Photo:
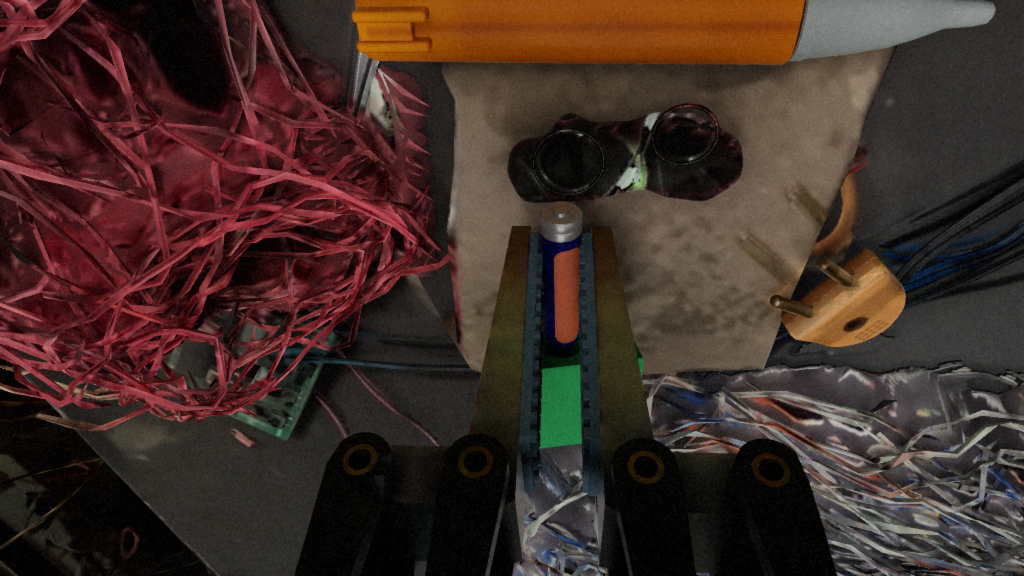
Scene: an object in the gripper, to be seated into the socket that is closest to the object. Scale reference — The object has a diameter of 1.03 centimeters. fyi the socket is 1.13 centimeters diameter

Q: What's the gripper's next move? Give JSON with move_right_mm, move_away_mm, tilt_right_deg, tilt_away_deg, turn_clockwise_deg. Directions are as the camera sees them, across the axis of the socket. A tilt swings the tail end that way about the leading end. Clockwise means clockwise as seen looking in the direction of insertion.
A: {"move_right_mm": -0.1, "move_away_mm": -2.0, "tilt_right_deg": 1, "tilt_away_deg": 9, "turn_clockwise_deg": 0}
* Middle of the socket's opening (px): [561, 344]
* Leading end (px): [561, 335]
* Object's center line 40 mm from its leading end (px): [560, 224]
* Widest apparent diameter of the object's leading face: 36 px
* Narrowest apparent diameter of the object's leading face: 27 px
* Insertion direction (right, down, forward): [0.02, 0.83, 0.56]
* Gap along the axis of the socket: 1.7 mm
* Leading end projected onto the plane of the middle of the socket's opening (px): [561, 340]
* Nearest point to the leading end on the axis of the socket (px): [561, 340]
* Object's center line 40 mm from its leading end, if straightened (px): [564, 210]
